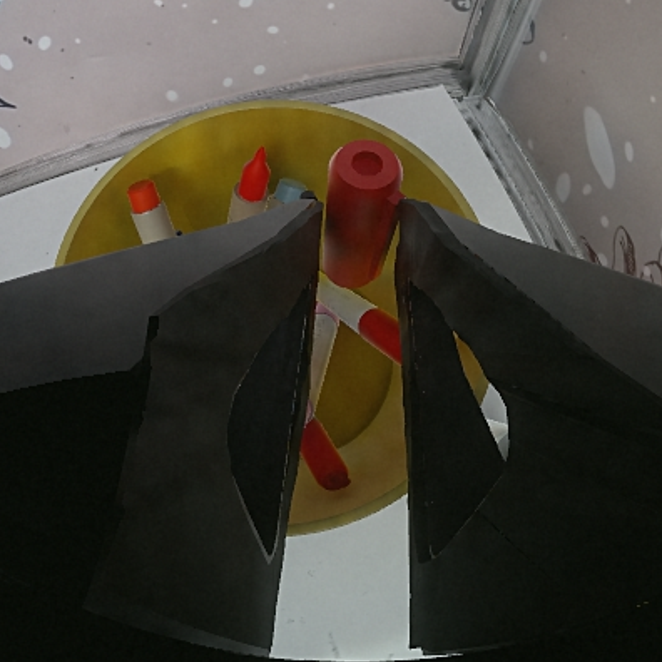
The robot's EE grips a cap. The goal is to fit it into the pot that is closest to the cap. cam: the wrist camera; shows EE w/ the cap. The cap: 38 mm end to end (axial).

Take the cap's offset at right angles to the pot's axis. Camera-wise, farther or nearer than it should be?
Farther
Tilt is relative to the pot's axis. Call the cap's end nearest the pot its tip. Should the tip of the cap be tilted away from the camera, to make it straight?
Yes
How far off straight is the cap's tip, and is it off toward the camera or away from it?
3°, toward the camera
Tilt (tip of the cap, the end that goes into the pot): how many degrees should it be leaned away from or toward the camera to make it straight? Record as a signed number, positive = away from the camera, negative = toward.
3°
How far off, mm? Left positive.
-21 mm
